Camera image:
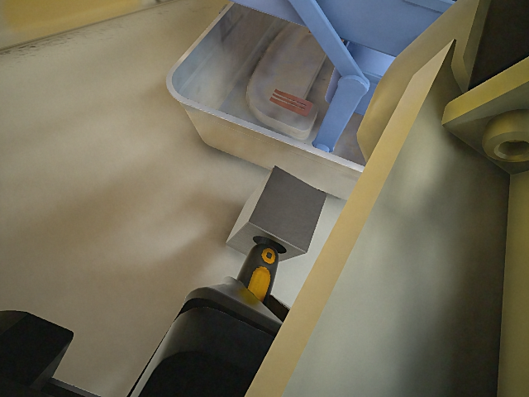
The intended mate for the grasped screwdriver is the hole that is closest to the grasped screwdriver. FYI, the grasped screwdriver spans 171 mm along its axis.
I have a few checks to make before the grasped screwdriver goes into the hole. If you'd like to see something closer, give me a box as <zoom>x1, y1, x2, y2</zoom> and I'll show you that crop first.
<zoom>210, 200, 310, 300</zoom>
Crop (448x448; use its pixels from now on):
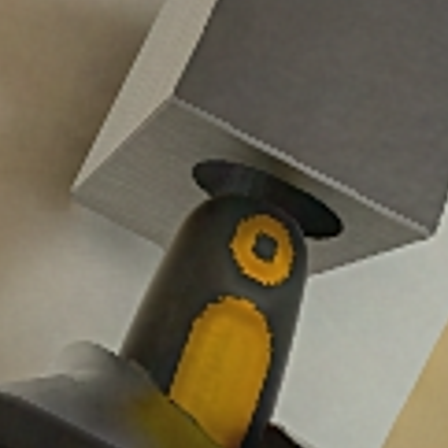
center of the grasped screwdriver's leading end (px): (254, 214)
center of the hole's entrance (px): (266, 201)
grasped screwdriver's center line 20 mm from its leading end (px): (197, 376)
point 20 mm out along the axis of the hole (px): (196, 367)
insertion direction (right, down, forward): [0.38, -0.82, 0.43]
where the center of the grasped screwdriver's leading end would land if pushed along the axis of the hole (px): (260, 199)
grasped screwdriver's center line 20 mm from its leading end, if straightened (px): (183, 382)
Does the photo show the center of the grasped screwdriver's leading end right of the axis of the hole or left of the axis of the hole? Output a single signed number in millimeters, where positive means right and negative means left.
-1
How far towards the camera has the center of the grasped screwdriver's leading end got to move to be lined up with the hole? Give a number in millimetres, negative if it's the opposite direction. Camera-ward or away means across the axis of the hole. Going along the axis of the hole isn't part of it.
0
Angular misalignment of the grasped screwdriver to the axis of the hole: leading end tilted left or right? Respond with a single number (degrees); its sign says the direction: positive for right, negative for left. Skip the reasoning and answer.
-3
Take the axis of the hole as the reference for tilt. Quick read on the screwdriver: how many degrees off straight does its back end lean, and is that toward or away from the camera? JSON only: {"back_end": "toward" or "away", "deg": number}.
{"back_end": "toward", "deg": 12}
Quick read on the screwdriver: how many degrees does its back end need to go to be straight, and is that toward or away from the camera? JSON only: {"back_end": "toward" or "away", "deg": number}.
{"back_end": "away", "deg": 12}
